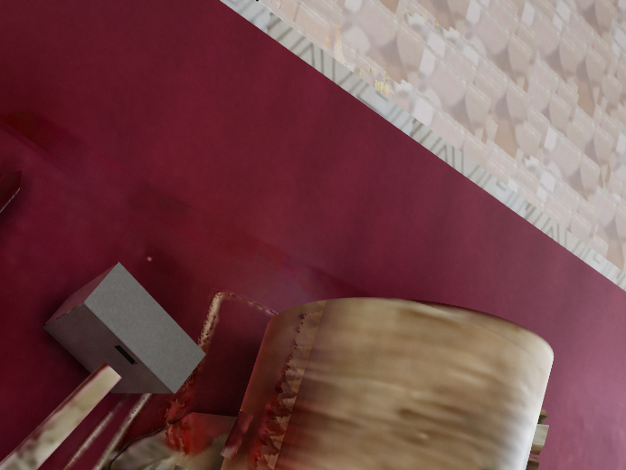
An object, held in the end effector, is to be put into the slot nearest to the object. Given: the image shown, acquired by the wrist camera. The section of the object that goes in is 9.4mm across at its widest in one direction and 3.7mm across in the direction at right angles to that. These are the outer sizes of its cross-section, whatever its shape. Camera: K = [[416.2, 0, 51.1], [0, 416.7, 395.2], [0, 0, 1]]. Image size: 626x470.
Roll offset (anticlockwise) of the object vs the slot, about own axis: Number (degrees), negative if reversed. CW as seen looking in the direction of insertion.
-1
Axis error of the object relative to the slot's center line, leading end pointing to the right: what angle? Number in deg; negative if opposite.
4
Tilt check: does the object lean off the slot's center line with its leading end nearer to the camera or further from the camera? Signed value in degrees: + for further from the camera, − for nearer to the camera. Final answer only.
-14
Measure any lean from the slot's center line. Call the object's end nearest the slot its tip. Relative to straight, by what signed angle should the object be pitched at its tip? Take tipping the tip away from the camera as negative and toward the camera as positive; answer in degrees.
-14°
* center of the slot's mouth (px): (125, 355)
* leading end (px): (112, 369)
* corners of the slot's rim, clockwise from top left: (113, 346), (119, 345), (138, 363), (132, 364)
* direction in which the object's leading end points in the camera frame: [0.68, -0.73, -0.08]
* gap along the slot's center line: 8.5 mm
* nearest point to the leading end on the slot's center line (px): (112, 371)
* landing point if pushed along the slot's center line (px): (126, 353)
